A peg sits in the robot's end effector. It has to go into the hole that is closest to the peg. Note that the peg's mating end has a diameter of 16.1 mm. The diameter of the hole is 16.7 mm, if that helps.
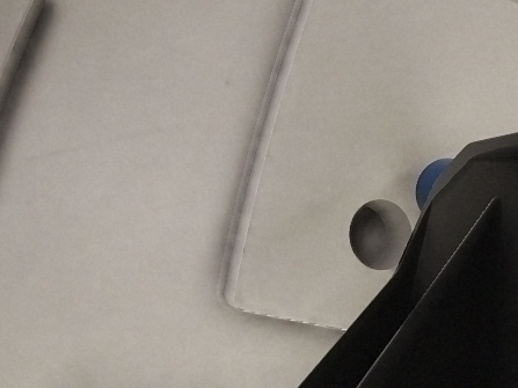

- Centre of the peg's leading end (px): (447, 191)
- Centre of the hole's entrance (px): (381, 234)
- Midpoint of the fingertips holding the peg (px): (494, 182)
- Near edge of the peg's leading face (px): (414, 194)
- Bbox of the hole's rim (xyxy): [349, 199, 412, 269]
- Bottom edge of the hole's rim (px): (387, 269)
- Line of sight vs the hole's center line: 27°
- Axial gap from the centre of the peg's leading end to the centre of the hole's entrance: 10.6 mm
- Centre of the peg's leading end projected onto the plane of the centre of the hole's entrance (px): (424, 196)
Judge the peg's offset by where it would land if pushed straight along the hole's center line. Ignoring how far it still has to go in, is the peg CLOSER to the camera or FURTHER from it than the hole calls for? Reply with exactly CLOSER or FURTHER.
FURTHER
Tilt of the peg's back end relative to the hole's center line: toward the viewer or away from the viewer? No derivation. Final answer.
Toward
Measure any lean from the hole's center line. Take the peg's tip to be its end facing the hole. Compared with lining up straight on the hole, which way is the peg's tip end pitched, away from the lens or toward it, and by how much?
Away from the lens, 16°
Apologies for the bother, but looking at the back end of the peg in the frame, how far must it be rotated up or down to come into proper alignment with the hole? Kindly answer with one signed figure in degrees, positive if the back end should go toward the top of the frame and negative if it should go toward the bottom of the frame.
+8°
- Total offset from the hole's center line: 15.5 mm
